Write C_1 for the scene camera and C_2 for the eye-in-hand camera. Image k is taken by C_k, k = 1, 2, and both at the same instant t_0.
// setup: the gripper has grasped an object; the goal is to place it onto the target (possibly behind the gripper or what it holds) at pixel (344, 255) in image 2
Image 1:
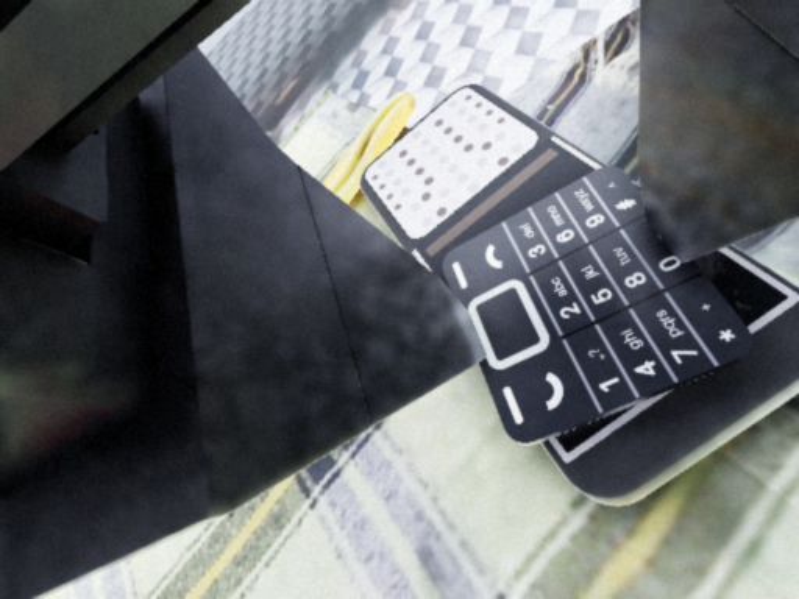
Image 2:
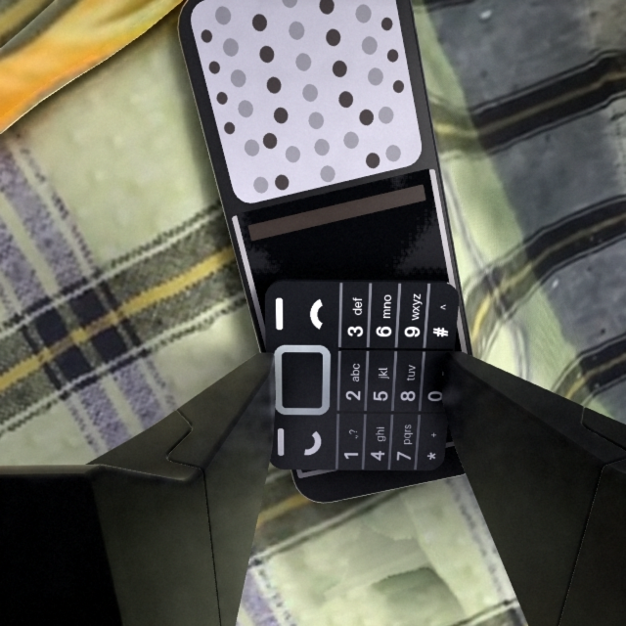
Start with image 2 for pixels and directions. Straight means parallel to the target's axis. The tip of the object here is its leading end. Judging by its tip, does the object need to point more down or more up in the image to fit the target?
down
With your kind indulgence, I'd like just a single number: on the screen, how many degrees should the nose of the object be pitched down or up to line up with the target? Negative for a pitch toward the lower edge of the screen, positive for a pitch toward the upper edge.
-4.7°
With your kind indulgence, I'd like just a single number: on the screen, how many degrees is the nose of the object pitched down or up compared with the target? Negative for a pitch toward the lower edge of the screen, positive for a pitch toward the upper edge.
+4.7°
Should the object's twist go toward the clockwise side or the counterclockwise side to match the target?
counterclockwise
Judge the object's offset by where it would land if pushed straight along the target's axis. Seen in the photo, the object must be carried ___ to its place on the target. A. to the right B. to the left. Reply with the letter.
B
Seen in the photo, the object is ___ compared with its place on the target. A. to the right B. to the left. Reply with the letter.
A
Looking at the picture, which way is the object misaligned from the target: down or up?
Down
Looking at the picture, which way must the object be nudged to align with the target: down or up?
Up
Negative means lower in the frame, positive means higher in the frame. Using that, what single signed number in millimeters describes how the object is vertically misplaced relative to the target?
-27.9 mm
